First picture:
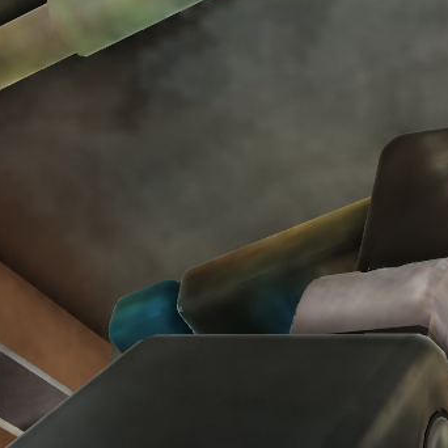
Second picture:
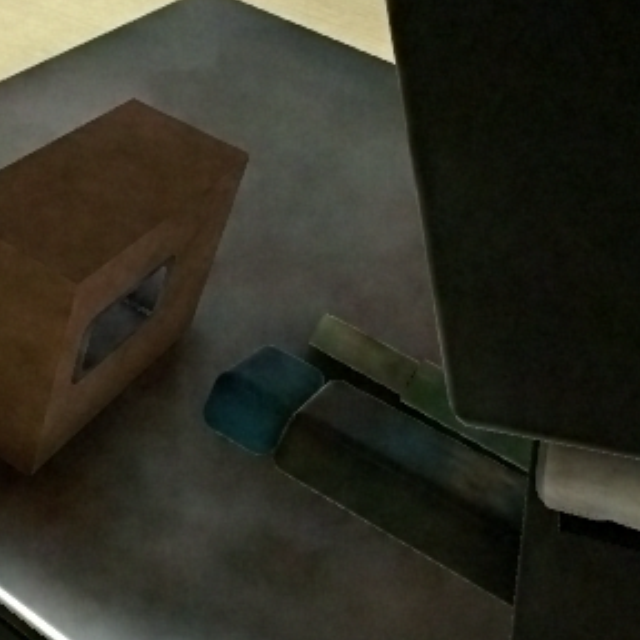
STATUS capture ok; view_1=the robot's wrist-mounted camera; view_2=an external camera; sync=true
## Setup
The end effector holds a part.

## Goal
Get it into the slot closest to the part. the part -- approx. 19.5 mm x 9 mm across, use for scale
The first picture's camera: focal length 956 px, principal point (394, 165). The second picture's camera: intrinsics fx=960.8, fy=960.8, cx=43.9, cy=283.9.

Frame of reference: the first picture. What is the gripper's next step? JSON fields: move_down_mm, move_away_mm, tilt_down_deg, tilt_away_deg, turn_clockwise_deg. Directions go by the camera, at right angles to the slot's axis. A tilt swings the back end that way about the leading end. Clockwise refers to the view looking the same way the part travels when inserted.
{"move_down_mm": 0.2, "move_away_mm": 0.2, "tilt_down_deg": -2, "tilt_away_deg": 1, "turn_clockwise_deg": -16}
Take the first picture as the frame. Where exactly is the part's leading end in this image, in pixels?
(142, 361)
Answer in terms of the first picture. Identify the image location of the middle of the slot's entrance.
(38, 407)
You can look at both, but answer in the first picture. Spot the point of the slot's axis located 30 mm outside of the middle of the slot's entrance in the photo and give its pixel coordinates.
(217, 330)
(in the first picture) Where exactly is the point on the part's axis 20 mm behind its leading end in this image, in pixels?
(266, 313)
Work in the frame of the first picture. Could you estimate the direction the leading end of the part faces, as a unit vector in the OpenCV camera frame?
[-0.91, 0.37, 0.17]
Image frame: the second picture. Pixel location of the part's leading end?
(230, 378)
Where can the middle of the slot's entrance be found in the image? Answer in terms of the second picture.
(125, 317)
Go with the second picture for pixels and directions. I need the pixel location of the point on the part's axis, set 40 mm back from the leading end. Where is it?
(511, 534)
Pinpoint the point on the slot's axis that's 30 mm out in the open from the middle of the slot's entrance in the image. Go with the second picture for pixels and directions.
(307, 424)
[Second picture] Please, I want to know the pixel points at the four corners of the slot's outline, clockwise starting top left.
(93, 322), (168, 262), (152, 313), (79, 376)
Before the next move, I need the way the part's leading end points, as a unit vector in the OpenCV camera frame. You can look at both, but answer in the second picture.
[-0.79, -0.45, 0.41]
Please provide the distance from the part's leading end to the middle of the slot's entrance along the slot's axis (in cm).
1.78 cm
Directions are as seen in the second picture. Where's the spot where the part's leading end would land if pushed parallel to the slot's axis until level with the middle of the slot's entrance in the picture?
(126, 317)
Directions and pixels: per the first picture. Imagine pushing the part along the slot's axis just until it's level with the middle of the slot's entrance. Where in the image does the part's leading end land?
(37, 406)
